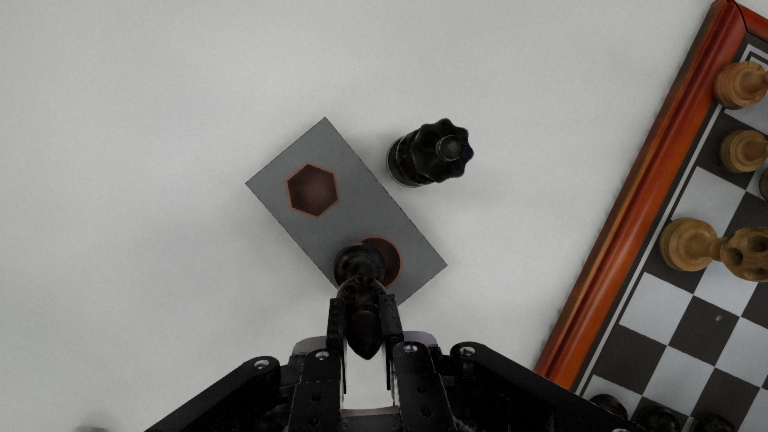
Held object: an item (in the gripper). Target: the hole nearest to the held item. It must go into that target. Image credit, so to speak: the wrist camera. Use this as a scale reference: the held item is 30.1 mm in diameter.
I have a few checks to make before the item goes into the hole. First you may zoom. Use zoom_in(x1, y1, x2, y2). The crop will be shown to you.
zoom_in(290, 210, 460, 380)
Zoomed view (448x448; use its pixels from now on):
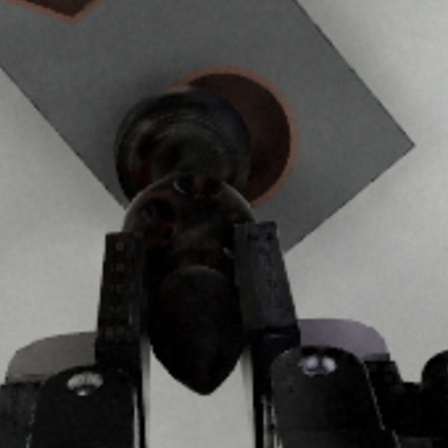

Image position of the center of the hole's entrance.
[222, 141]

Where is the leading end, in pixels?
[182, 148]

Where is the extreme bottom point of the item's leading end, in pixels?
[182, 210]

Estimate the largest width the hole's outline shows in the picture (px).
138 px

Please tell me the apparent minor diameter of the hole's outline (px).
134 px

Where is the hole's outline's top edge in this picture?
[222, 73]

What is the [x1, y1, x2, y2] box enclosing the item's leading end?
[113, 83, 250, 210]

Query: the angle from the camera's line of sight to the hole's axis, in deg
12°

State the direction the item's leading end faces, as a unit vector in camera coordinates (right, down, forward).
[-0.07, -0.27, 0.96]

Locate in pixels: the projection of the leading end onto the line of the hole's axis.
[223, 145]

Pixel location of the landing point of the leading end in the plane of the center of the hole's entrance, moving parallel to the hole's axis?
[182, 144]

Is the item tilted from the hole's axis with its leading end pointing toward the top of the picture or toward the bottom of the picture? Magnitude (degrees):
Up, 11°

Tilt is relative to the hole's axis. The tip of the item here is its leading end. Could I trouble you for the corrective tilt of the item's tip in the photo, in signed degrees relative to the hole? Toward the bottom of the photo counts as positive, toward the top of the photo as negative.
+11°

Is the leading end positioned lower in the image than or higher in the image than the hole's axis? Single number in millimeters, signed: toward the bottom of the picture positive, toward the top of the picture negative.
1

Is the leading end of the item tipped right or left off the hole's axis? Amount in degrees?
Left, 1°

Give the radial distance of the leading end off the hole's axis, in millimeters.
9 mm
